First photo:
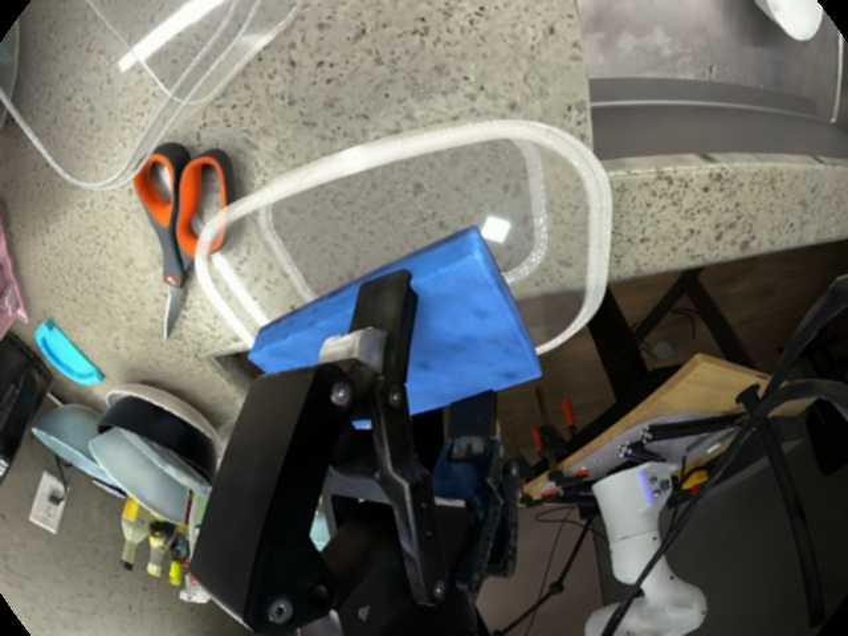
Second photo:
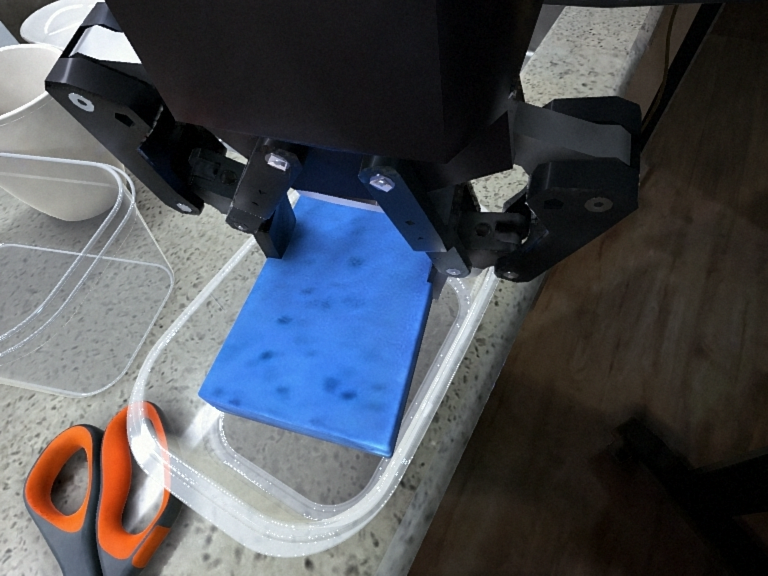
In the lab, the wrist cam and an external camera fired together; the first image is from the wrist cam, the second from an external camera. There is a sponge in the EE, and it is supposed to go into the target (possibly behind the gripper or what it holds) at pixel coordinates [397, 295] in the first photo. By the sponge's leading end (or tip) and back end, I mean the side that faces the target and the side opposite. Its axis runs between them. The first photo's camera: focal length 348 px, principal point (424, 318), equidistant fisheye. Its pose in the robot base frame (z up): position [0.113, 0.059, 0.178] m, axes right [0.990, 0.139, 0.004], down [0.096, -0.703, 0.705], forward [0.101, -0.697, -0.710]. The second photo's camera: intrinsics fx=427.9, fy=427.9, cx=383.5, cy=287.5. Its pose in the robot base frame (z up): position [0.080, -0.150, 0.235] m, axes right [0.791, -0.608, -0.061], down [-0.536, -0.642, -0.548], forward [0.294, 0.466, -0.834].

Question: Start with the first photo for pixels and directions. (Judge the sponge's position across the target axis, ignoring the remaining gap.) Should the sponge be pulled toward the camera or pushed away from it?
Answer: pulled

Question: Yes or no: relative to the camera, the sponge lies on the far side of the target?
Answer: Yes

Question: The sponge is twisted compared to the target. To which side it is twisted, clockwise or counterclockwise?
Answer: Counterclockwise

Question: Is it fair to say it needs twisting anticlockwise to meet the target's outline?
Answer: No

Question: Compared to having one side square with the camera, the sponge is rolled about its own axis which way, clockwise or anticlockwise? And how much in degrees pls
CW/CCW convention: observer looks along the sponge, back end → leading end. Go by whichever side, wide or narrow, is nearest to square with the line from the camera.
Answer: 35 degrees anticlockwise

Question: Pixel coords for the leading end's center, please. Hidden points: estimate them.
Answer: (395, 335)

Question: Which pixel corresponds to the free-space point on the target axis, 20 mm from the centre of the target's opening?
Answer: (395, 328)

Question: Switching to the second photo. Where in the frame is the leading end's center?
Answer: (345, 311)

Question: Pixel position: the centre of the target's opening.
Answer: (332, 305)

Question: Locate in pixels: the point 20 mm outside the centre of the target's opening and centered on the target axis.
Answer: (324, 282)

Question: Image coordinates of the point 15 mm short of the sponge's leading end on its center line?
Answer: (340, 293)

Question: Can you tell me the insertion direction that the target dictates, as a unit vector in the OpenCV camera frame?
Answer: [0.06, 0.55, 0.83]

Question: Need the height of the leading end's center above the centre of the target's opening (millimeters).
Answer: 11.7

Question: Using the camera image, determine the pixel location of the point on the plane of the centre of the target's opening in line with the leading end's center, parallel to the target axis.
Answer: (349, 324)

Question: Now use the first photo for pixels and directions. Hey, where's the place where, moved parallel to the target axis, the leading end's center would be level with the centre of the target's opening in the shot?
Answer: (396, 317)
